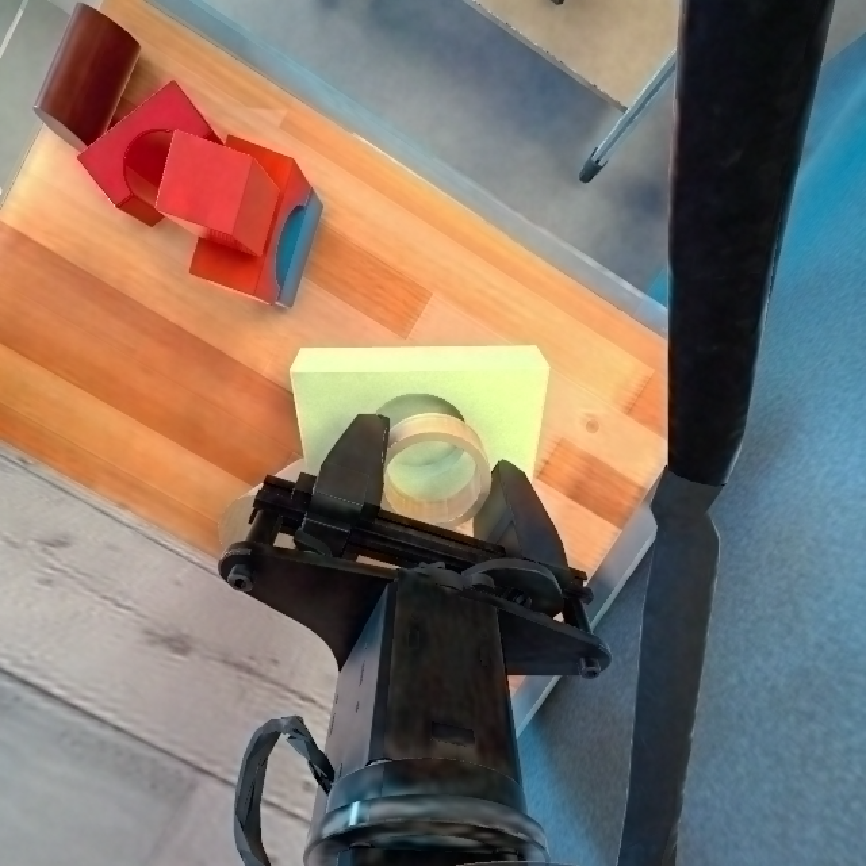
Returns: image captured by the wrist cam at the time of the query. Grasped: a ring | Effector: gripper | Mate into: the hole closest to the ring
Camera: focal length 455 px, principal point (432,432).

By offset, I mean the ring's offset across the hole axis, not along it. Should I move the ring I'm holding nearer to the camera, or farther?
I should move it farther.

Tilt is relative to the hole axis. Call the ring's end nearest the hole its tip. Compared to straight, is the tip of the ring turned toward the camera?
No

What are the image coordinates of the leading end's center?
(431,462)

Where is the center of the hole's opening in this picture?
(417,438)

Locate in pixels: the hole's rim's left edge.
(366,441)

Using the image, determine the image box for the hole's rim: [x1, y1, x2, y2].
[366, 393, 467, 478]

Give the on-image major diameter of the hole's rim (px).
101 px

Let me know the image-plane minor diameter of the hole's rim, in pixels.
85 px

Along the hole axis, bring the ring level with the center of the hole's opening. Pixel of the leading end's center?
(428,433)
